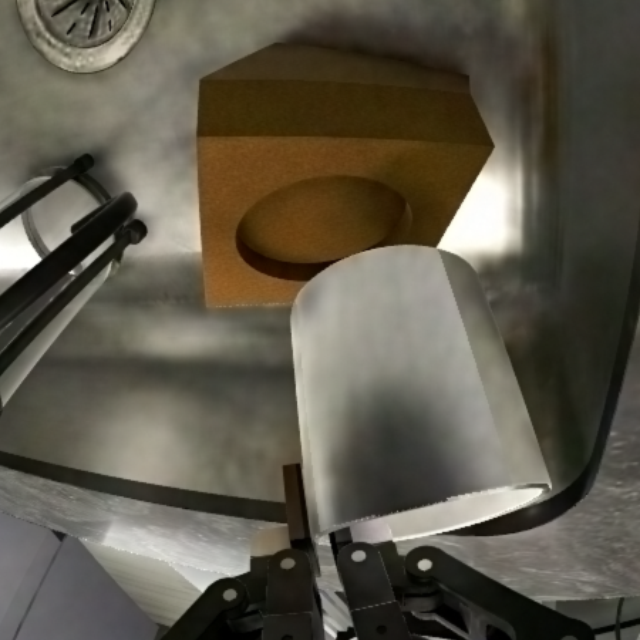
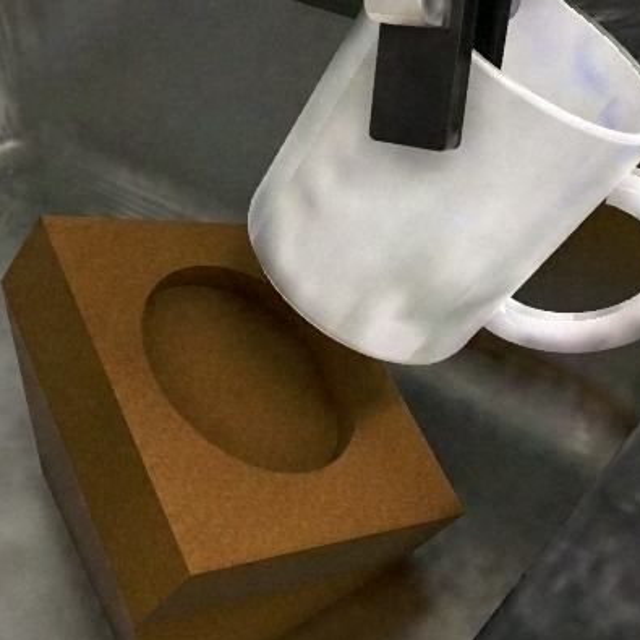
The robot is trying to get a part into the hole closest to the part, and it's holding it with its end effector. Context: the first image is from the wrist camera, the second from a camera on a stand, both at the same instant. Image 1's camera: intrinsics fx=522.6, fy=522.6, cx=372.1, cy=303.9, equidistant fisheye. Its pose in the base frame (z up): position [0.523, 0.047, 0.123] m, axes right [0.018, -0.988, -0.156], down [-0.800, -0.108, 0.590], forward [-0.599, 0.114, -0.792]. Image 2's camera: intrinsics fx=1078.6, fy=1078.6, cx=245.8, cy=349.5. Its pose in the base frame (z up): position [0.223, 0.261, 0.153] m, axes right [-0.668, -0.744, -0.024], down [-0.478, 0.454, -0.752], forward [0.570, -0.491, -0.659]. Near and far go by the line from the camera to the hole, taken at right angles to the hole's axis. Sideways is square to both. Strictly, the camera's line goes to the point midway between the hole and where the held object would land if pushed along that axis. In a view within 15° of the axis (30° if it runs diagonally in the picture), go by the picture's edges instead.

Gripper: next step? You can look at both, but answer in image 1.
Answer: Tilt the part's rear end 5° to the far side, pivoting on its leading end. Shift the part 19.6 mm left and 0.5 mm to the far side. Then push it straight in.
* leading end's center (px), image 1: (385, 301)
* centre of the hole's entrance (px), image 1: (324, 235)
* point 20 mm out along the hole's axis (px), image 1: (331, 273)
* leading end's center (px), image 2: (355, 272)
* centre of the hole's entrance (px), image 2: (253, 364)
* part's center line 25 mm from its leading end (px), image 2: (400, 213)
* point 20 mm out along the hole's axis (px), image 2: (288, 326)
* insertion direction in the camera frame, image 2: [-0.51, 0.57, 0.64]
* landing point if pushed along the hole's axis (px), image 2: (288, 344)
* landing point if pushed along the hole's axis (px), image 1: (368, 225)

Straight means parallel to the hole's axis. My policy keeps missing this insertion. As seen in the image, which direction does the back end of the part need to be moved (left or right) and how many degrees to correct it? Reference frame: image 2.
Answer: Right, 5 degrees
